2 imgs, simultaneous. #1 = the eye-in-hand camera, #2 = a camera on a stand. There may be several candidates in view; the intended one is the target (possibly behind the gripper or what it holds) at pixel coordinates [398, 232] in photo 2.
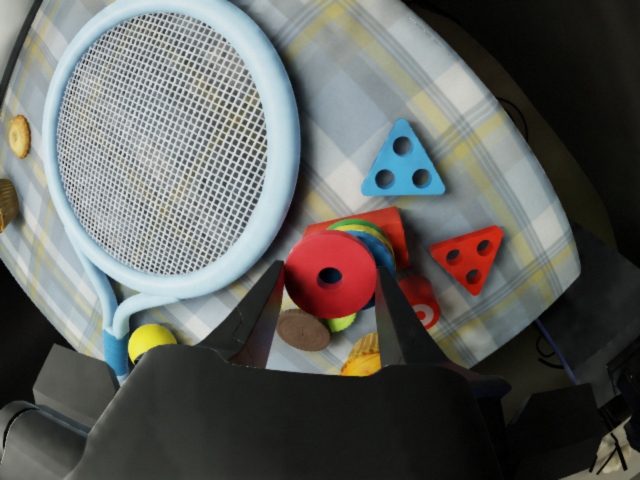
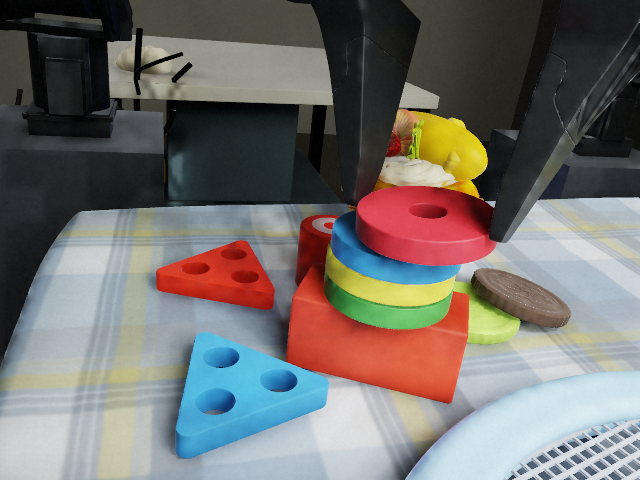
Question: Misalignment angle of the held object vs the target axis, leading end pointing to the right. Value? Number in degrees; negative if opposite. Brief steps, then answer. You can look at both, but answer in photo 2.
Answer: Leading end at (425, 233)
10 mm back along its center line: (428, 203)
If it were straight, that would be at (430, 203)
The difference has a component of 2.6 px to the left
At about 3.29 px/mm, that's 2.6 / 3.29 = 0.8 mm
Its rear end leans asin(0.8 / 10) = 5° that way, so its leading end points to the right
=> 5
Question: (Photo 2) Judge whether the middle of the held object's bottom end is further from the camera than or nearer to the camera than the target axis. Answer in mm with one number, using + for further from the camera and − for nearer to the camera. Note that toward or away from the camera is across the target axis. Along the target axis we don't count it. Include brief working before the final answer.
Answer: Photo 2: leading end at (425, 233), target at (398, 232)
Photo 1: leading end at (330, 272), target at (351, 276)
Let g be the gap along the axis, d the offset away from photo 2's camera, and s the offset to the right in photo 2
s ≈ 8.3 mm
In photo 2 it looks 1.1 mm out along the axis: 0.93 g + 0.37 d - 0.01 s = 1.1
In photo 1 it looks -1.2 mm out along the axis: 0.5 g + 0.82 d + 0.28 s = -1.2
Solving: g = 3.9 mm, d = -6.7 mm
=> -6.7
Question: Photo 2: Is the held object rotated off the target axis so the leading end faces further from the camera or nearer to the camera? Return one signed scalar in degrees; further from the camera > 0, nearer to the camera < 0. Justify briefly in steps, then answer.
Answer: Leading end at (425, 233)
10 mm back along its center line: (428, 203)
If it were straight, that would be at (430, 203)
The difference has a component of 0.6 px nearer to the camera
At about 1.05 px/mm, that's 0.6 / 1.05 = 0.6 mm
Its rear end leans asin(0.6 / 10) = 3° that way, so its leading end points further from the camera
=> 3
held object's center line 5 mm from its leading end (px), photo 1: (330, 276)
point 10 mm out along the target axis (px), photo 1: (350, 287)
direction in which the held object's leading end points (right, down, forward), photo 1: [0.07, -0.33, 0.94]
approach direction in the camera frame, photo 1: [0.12, -0.39, 0.91]
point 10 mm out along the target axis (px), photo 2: (403, 204)
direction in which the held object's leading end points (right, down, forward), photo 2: [-0.02, 0.90, 0.44]
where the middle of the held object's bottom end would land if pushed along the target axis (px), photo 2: (422, 244)
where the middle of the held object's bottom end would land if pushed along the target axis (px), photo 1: (331, 268)
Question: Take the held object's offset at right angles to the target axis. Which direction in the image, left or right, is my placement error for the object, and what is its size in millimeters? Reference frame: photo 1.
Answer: Left, 10.3 mm
